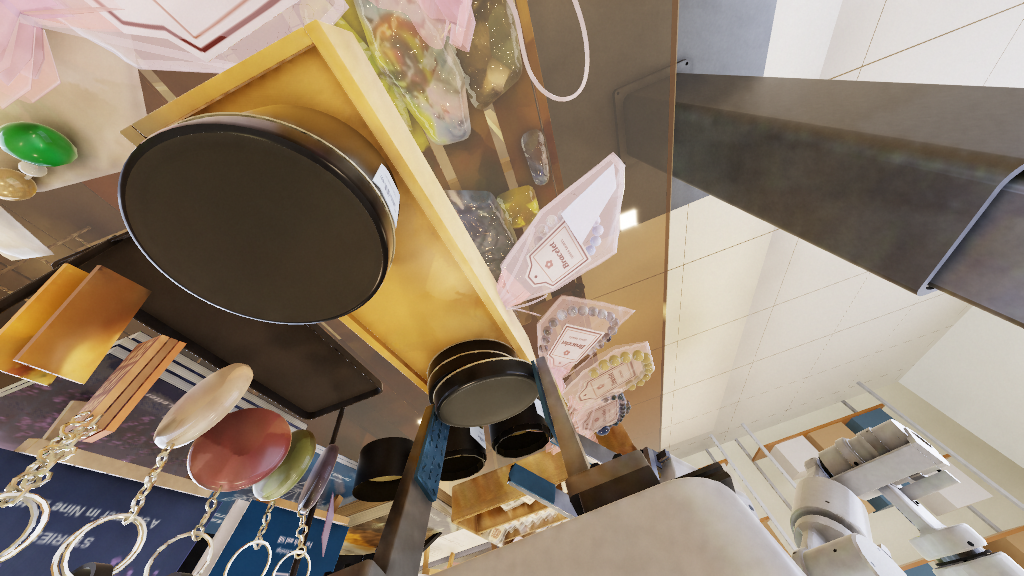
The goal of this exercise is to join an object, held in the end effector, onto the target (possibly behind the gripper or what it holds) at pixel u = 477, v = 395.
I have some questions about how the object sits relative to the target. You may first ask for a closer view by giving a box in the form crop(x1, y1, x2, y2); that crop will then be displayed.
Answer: crop(390, 260, 580, 450)
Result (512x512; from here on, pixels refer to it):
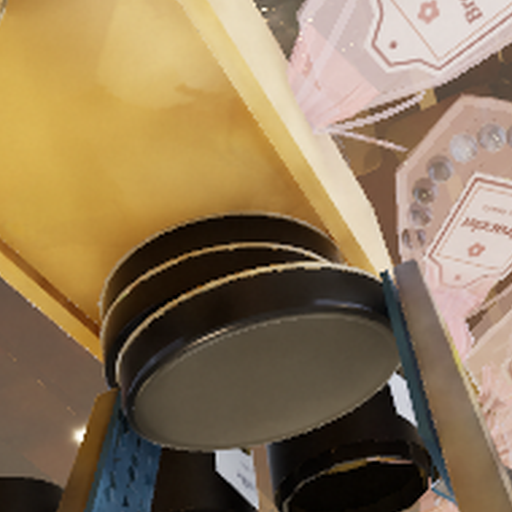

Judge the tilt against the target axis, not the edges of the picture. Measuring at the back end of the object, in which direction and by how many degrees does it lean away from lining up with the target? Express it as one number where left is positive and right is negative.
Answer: -3°

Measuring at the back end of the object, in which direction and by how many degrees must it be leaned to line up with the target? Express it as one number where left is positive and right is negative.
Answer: +3°

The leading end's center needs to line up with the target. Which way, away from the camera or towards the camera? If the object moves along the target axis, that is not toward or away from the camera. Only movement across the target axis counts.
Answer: Away

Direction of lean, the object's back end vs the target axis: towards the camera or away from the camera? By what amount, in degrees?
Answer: Away, 7°

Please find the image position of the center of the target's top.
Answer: [236, 363]

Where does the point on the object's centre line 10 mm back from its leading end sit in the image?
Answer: [271, 385]

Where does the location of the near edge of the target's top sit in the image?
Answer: [223, 282]

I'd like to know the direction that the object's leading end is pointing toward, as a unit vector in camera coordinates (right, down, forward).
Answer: [-0.26, -0.68, 0.69]

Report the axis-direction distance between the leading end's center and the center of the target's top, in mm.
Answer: 7.0 mm

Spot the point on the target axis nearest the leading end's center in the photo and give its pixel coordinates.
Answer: [240, 388]

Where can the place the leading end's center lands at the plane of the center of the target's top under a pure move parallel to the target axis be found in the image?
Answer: [258, 321]

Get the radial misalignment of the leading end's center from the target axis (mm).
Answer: 17.4 mm
